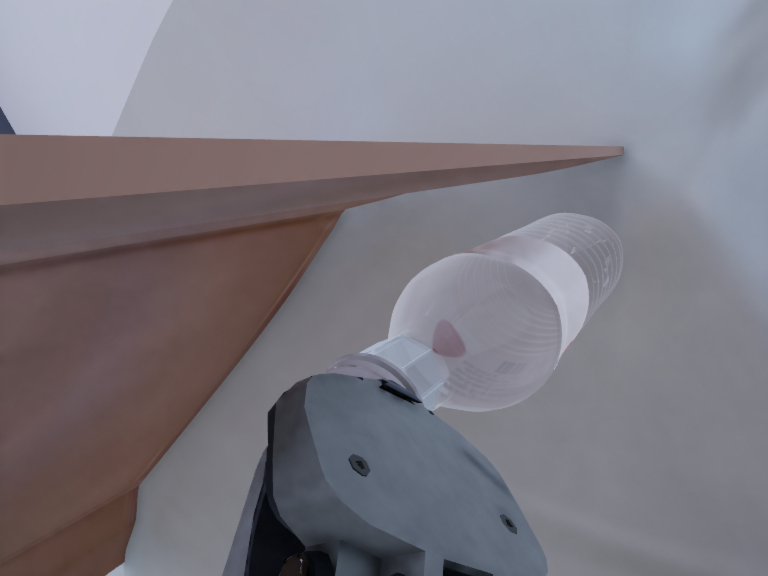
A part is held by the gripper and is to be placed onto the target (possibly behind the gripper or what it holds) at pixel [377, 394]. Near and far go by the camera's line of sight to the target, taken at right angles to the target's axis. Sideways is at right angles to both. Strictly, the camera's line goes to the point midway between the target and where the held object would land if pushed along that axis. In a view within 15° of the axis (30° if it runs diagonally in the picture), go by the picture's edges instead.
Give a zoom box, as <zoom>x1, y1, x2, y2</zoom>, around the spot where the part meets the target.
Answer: <zoom>270, 310, 450, 490</zoom>
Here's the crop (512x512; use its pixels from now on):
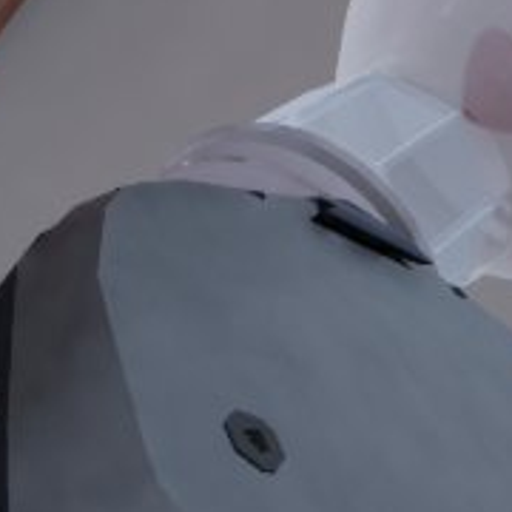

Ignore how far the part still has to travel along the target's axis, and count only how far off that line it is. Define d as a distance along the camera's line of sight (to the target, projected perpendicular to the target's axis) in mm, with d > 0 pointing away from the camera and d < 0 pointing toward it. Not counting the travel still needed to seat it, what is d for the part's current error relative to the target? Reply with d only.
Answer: 1.5

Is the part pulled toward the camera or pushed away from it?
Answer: pushed
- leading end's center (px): [290, 273]
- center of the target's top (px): [306, 239]
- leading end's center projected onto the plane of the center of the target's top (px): [307, 261]
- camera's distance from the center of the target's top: 14.9 cm
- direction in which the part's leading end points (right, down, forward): [0.45, -0.30, 0.84]
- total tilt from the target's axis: 8°
